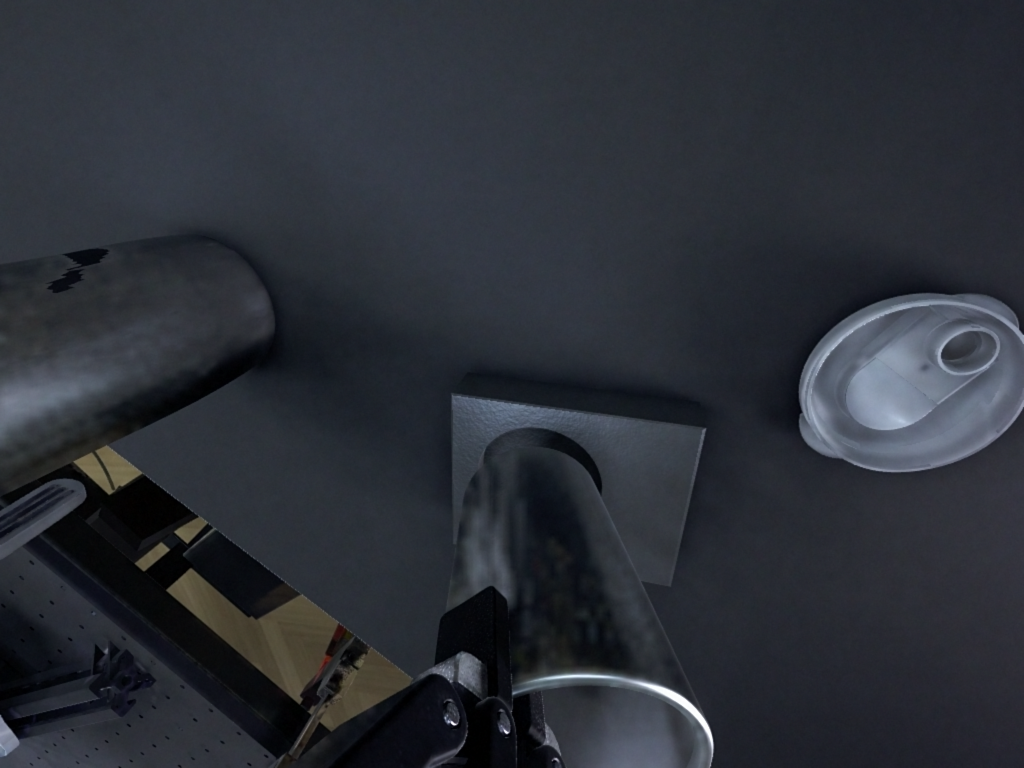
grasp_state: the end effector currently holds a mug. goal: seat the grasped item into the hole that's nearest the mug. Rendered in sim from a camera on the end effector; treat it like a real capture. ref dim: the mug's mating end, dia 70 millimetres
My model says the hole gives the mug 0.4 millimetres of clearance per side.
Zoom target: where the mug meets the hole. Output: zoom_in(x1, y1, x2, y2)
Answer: zoom_in(270, 298, 740, 768)
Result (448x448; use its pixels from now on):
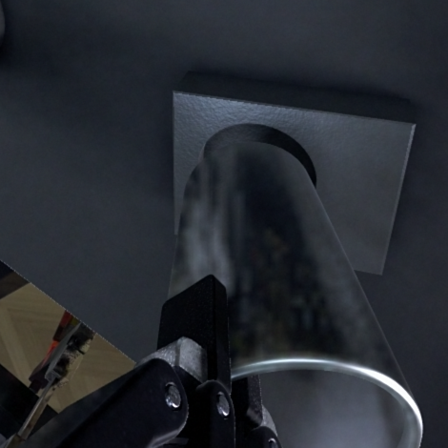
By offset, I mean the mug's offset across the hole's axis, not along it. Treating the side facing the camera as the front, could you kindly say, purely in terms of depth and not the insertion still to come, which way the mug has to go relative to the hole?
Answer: Toward the back
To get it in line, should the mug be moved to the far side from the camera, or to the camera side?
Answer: To the far side from the camera, 4.8 mm.
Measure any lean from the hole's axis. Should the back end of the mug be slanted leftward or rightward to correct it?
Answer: It should be slanted leftward.
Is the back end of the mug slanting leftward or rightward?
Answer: It slants rightward.
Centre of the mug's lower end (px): [247, 194]
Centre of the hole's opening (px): [255, 176]
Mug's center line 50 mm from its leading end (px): [257, 265]
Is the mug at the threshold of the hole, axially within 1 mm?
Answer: No
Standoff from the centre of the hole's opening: 23.8 mm
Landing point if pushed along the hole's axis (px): [255, 169]
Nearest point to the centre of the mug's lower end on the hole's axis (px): [247, 201]
